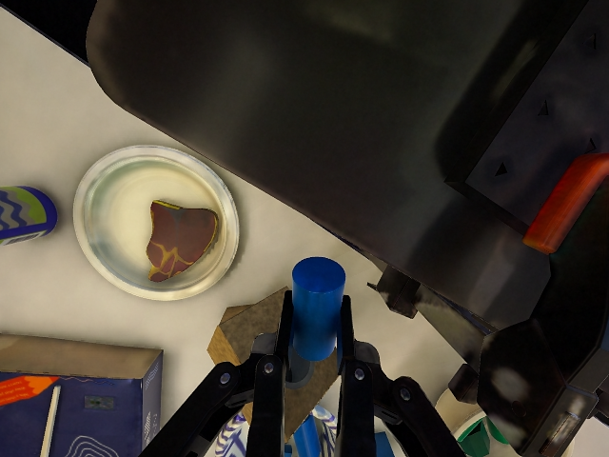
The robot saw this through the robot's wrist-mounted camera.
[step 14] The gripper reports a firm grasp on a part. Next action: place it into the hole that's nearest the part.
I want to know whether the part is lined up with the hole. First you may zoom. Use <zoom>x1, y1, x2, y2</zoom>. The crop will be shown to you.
<zoom>250, 230, 430, 410</zoom>
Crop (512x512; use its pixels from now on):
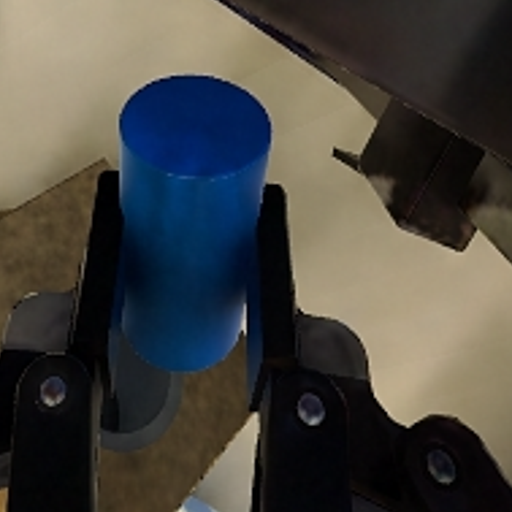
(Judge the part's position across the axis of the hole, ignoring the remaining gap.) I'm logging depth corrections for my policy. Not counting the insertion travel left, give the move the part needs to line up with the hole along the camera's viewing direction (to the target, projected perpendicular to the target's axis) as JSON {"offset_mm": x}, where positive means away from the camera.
{"offset_mm": -1.5}
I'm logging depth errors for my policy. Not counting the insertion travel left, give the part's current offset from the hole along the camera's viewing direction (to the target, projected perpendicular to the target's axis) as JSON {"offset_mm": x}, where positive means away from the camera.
{"offset_mm": 1.5}
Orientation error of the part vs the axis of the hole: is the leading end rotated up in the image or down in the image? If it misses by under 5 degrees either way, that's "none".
down
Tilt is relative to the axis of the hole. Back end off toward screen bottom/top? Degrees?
Toward screen top, 23°
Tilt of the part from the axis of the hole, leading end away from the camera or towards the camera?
away
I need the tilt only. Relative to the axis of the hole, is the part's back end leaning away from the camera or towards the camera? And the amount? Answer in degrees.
towards, 10 degrees
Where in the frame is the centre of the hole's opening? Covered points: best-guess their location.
(117, 365)
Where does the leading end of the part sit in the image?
(180, 312)
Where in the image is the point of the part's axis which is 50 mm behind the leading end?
(191, 158)
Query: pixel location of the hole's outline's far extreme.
(154, 329)
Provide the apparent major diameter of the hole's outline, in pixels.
130 px
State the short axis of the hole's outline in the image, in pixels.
107 px
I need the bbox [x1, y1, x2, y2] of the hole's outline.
[61, 305, 170, 433]
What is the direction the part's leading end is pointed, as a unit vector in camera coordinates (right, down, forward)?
[-0.02, 0.86, 0.52]
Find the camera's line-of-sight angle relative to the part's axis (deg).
33 degrees
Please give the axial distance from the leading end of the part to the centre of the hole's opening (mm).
34.1 mm
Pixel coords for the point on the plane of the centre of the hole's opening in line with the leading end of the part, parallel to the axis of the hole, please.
(124, 366)
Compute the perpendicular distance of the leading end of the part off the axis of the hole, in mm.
2.2 mm
